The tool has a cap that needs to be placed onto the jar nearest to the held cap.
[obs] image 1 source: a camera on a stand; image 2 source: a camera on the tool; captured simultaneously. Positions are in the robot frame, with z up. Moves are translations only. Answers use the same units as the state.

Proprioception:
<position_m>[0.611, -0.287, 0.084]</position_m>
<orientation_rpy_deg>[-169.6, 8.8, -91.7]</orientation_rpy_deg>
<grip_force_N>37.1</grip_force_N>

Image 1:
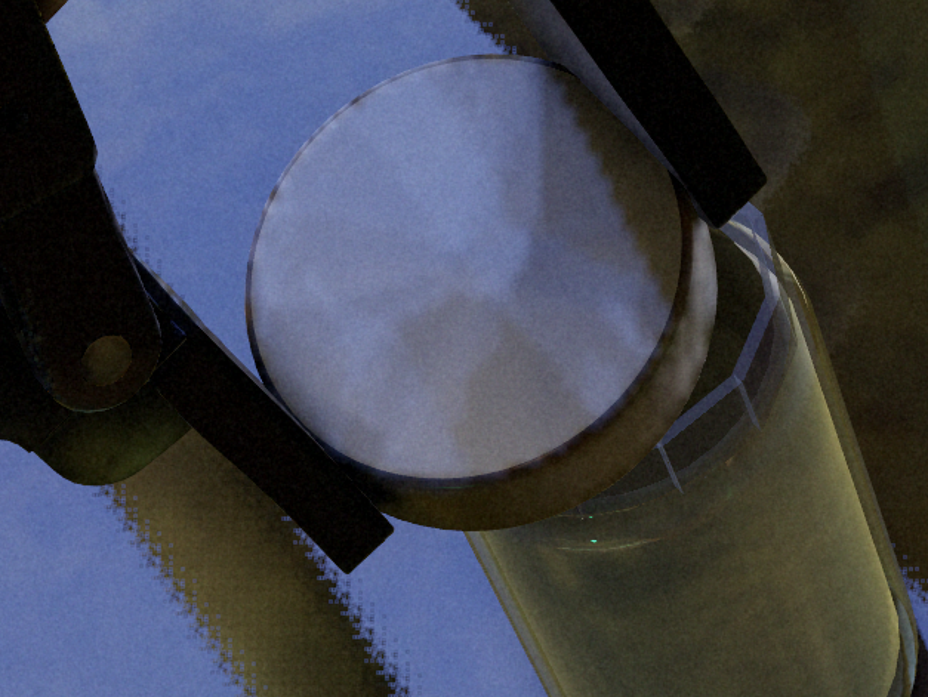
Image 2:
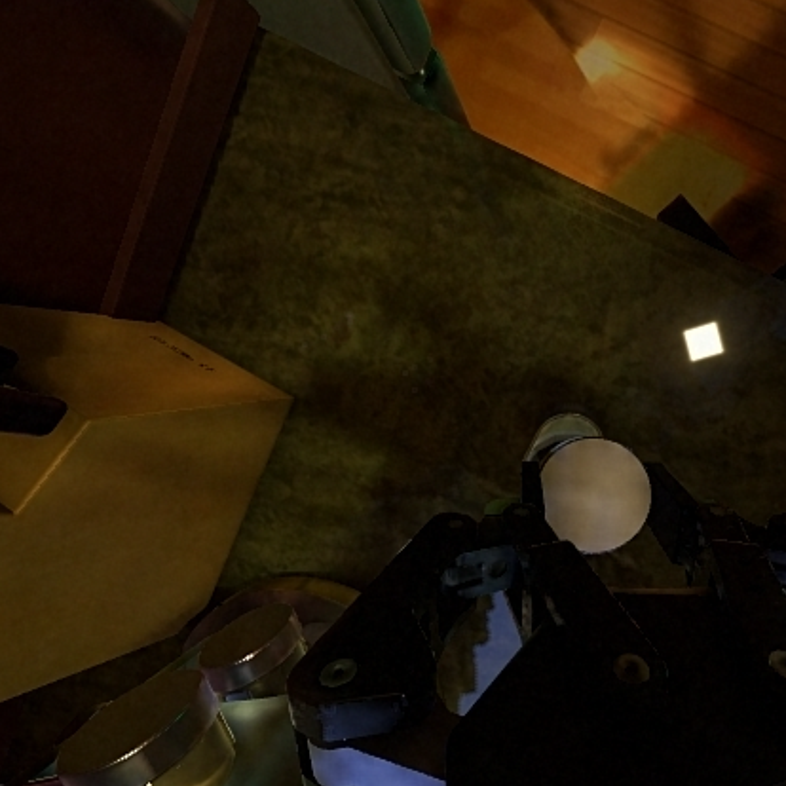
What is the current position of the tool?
[0.611, -0.287, 0.084]
